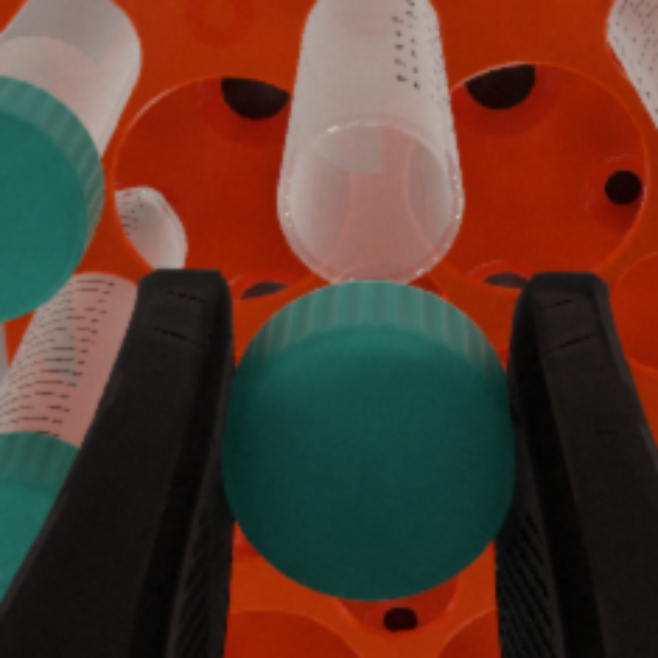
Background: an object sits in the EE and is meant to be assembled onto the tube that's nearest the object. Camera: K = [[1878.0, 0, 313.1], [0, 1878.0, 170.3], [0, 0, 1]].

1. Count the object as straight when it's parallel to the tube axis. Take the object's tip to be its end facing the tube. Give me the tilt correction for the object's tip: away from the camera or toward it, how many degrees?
Toward the camera, 3°
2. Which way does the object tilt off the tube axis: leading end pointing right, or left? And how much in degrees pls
0°
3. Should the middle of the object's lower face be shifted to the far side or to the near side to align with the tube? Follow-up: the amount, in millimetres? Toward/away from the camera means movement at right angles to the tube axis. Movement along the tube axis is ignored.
7.2 mm to the near side
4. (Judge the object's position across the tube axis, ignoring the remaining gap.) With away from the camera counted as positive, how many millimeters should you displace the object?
-7.2 mm
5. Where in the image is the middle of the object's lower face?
(370, 414)
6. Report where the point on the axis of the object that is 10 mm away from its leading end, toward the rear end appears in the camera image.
(368, 466)
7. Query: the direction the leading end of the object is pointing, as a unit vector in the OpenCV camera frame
[0.04, -0.24, 0.97]
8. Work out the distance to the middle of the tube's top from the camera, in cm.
16.8 cm
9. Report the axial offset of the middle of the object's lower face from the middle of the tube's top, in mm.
29.2
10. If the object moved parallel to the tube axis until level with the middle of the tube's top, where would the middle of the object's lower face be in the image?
(370, 278)
